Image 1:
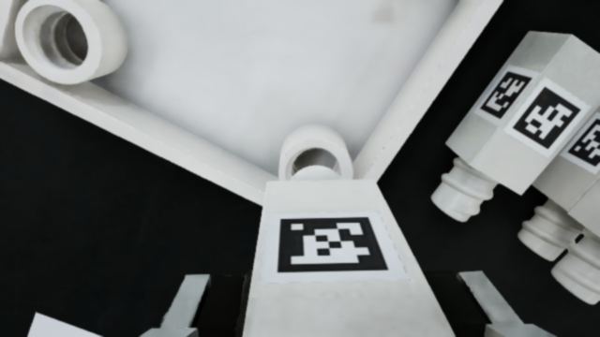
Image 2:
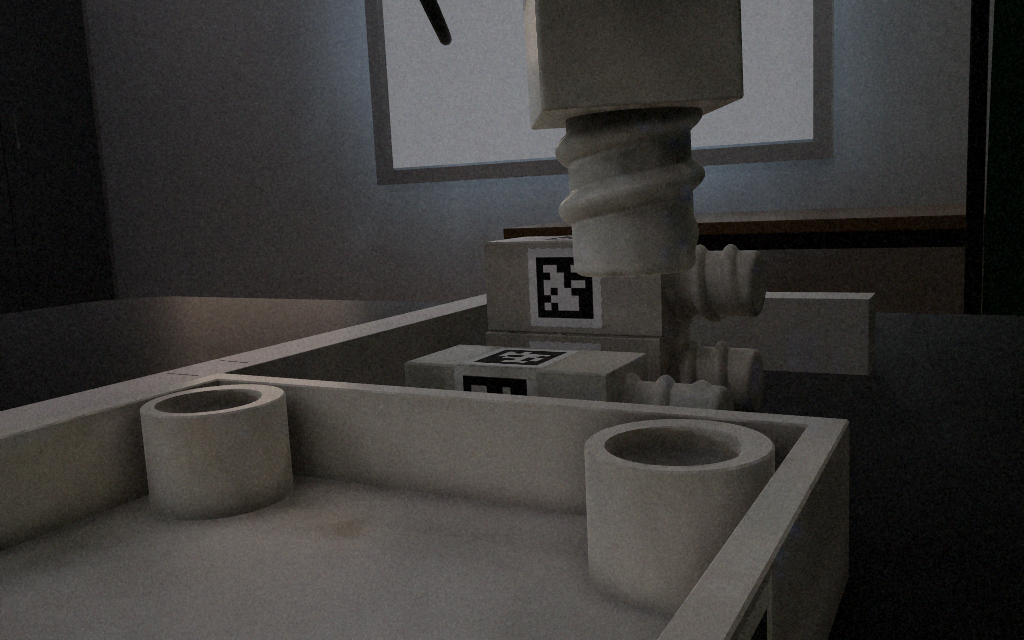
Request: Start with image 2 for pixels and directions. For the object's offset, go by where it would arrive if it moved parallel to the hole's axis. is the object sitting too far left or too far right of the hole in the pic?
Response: too far left
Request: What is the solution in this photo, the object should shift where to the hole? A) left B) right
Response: B
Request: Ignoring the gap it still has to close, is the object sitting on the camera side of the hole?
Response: Yes
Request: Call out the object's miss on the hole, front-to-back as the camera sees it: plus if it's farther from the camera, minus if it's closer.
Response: -2 mm
